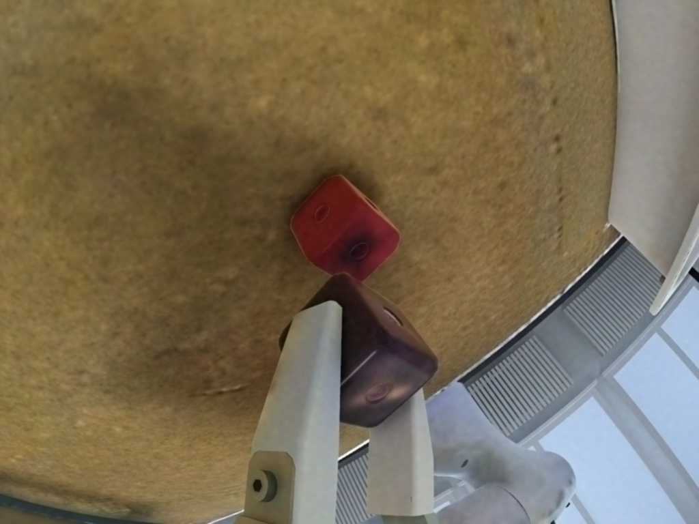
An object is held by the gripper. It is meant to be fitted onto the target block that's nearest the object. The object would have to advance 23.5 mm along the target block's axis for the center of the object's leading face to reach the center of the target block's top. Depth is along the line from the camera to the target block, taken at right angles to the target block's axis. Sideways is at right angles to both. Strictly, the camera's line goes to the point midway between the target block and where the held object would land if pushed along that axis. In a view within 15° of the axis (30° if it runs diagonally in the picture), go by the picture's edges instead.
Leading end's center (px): [337, 320]
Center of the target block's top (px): [360, 252]
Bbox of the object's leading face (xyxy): [273, 265, 396, 363]
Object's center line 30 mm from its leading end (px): [371, 380]
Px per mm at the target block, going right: 2.4
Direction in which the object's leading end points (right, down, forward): [-0.37, -0.52, 0.77]
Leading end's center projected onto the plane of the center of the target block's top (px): [316, 279]
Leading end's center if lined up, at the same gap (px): [387, 290]

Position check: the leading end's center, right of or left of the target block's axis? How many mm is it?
Left, 21.3 mm

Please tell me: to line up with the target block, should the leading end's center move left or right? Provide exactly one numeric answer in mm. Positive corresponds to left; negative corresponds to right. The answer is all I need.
-21.3

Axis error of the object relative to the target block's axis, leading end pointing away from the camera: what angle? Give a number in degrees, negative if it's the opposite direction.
8

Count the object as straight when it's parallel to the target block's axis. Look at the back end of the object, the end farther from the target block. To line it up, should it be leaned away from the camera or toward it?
Away
